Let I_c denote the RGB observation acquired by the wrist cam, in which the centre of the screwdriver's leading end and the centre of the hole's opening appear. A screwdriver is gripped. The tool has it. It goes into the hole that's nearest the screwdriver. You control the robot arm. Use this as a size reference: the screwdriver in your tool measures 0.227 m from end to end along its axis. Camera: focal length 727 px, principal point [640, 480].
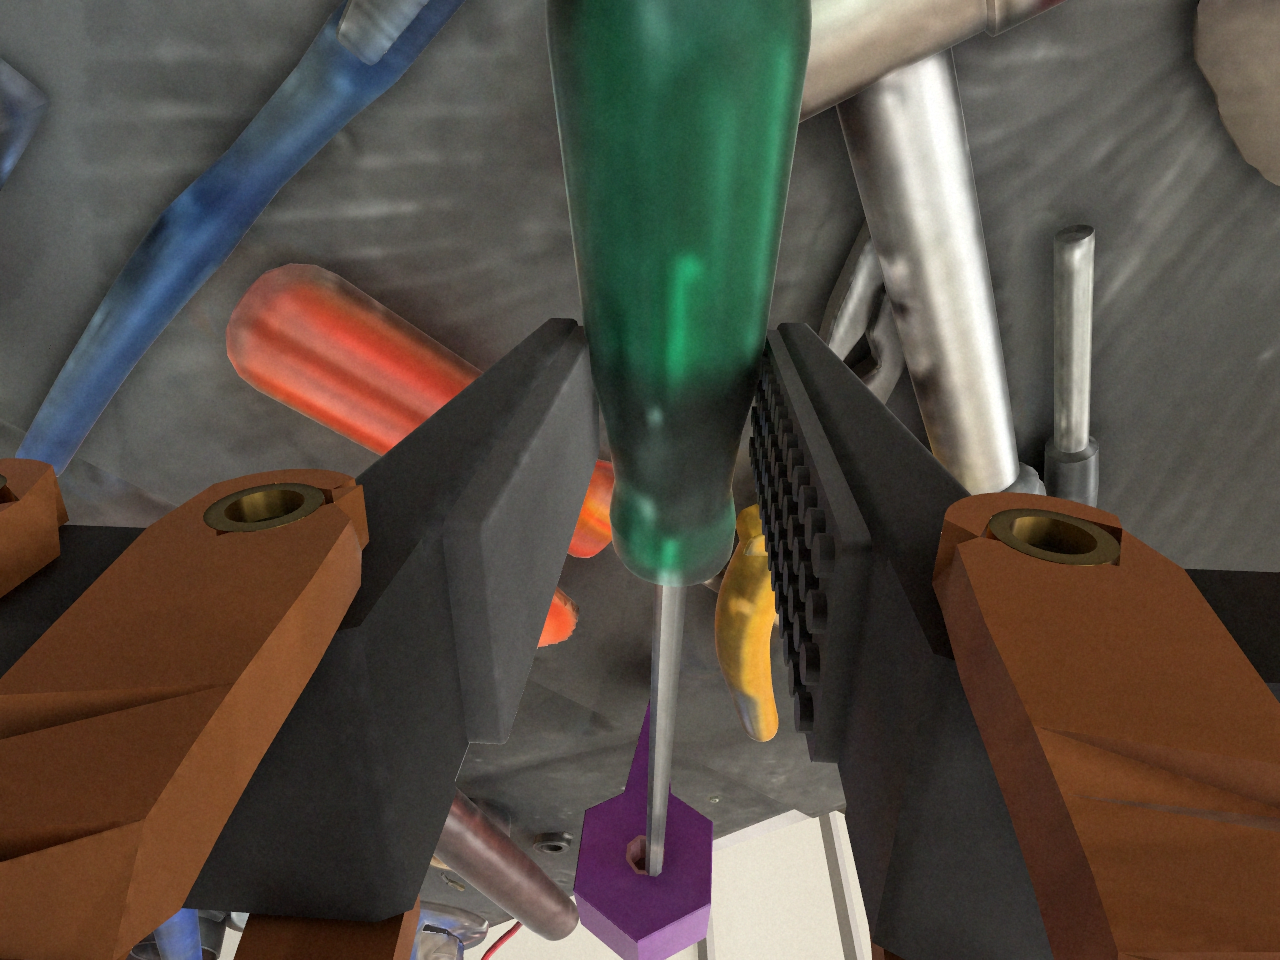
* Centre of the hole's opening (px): [645, 854]
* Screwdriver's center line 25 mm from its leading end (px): [654, 830]
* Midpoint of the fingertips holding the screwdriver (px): [674, 396]
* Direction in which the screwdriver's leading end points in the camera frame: [0.01, 0.77, 0.64]
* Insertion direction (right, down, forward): [0.02, 0.73, 0.69]
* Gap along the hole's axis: 2.1 mm
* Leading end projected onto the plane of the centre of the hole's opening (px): [653, 871]
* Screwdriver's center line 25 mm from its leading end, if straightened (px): [653, 835]
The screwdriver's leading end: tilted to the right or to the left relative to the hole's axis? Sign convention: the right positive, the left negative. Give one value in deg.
-1
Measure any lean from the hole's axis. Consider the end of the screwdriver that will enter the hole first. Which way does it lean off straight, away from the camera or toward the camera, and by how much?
Toward the camera, 3°
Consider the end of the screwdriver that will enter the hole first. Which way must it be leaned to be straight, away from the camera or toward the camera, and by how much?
Away from the camera, 3°
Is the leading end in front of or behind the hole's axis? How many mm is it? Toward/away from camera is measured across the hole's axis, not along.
In front, 4.8 mm
